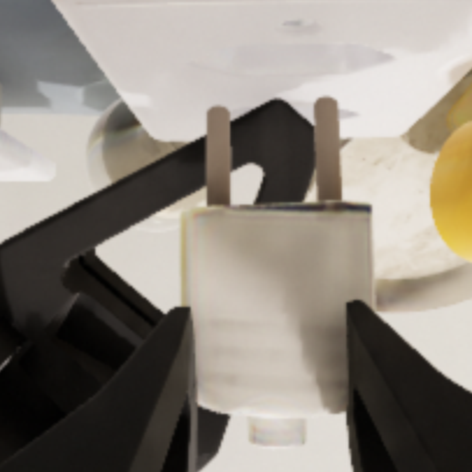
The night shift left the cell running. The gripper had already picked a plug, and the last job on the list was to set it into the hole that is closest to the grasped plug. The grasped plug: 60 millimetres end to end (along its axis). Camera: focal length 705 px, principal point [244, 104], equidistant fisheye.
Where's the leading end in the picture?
[270, 101]

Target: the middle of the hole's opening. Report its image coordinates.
[294, 61]

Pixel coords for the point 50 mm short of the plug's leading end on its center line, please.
[276, 387]

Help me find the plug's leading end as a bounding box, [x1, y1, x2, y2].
[204, 93, 338, 109]

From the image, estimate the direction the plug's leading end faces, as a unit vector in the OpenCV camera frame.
[-0.01, -0.97, 0.24]

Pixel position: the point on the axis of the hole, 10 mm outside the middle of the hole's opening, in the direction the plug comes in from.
[296, 114]

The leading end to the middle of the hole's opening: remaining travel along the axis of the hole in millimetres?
8.4 mm

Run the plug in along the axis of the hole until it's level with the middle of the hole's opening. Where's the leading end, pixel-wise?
[269, 56]

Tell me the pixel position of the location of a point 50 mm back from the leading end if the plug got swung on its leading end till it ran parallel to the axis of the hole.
[276, 386]

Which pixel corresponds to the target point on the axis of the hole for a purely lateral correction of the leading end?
[295, 105]

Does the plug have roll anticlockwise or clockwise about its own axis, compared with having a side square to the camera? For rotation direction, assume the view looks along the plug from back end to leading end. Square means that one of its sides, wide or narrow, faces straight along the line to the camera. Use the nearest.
Anticlockwise

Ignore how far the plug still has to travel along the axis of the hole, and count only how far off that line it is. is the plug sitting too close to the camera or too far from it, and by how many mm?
too close to the camera, 3.3 mm

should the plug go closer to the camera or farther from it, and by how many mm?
farther from the camera, 3.3 mm

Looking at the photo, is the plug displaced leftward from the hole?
Yes

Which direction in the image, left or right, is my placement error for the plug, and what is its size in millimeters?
Left, 4.5 mm

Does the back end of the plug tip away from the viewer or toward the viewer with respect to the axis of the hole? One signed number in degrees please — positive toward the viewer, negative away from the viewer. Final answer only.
0

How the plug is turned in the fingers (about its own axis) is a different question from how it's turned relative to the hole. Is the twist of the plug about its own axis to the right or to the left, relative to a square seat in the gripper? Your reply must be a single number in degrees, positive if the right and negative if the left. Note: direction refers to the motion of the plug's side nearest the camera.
-16

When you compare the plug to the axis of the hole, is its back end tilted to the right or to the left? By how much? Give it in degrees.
0°
